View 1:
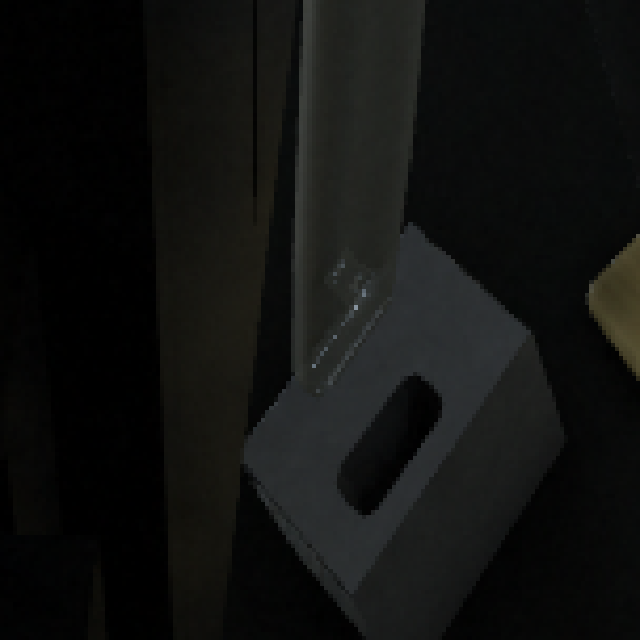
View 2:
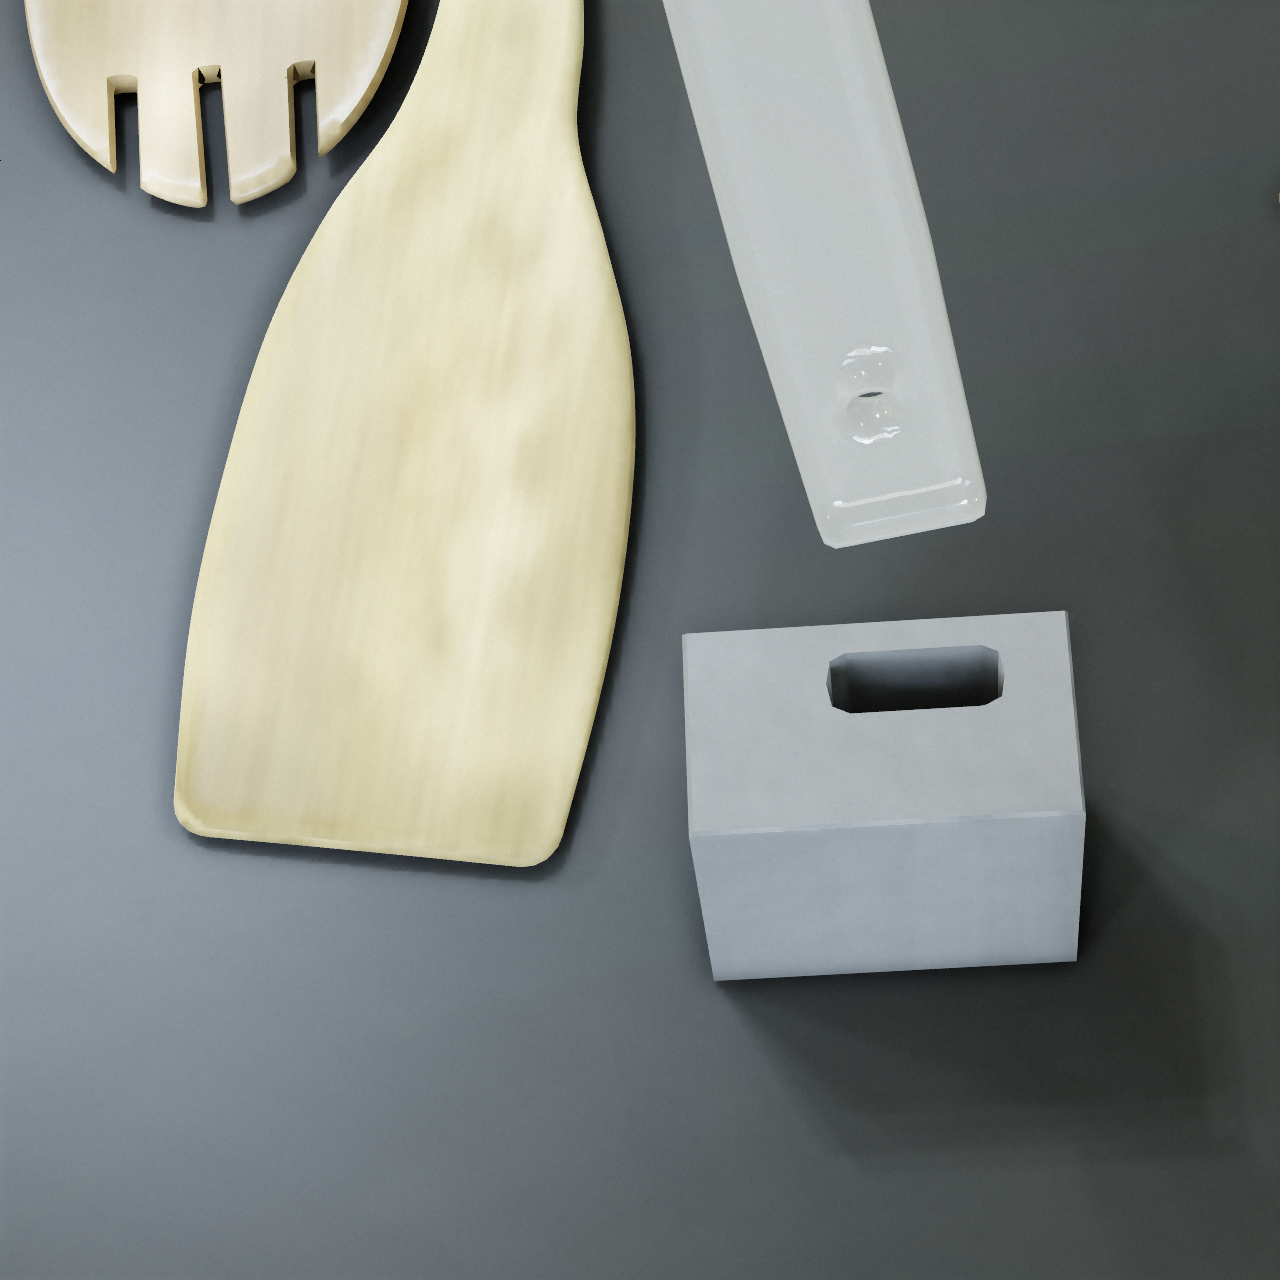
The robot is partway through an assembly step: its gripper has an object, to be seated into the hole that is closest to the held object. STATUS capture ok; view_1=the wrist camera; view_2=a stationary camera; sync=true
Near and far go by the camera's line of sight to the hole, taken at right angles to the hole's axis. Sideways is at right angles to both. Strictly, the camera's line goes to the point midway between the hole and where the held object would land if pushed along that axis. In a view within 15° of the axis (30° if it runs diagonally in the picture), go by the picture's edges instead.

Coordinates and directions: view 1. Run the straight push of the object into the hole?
No. Swing the object's back end 12° to the left and 8° away from the viewer, pivoting on its lower end. Roll it 4° clockwise, as seen from its back end. Then push it straight in.
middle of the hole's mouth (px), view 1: (390, 442)
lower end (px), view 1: (342, 337)
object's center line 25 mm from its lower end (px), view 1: (349, 259)
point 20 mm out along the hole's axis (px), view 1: (363, 388)
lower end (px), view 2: (905, 521)
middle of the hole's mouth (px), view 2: (915, 679)
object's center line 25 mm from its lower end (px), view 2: (860, 361)
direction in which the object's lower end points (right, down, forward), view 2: [0.23, 0.61, 0.76]
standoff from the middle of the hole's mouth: 36.4 mm
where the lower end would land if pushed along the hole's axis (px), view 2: (911, 678)
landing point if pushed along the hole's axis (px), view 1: (392, 440)
